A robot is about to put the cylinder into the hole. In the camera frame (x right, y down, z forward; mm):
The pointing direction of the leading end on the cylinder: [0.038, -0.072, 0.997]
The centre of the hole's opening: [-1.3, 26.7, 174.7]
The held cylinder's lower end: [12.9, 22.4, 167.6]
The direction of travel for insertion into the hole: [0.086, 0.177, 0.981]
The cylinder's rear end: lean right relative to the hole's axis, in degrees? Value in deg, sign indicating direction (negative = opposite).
3
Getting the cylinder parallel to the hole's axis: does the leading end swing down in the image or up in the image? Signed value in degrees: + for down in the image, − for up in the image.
14
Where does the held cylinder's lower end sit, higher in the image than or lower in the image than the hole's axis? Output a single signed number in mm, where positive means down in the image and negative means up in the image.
-3
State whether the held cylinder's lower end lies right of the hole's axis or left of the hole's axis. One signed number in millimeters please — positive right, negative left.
15
